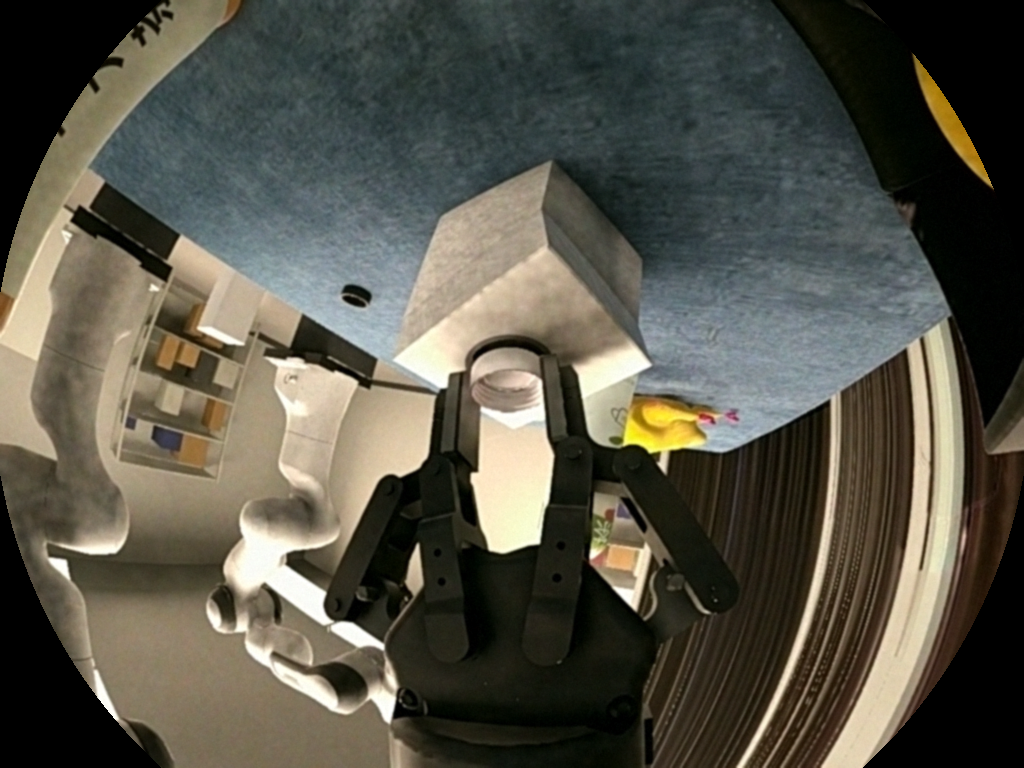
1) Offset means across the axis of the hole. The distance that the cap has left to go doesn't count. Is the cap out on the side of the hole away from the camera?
Yes

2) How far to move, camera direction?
1.5 mm toward the camera.
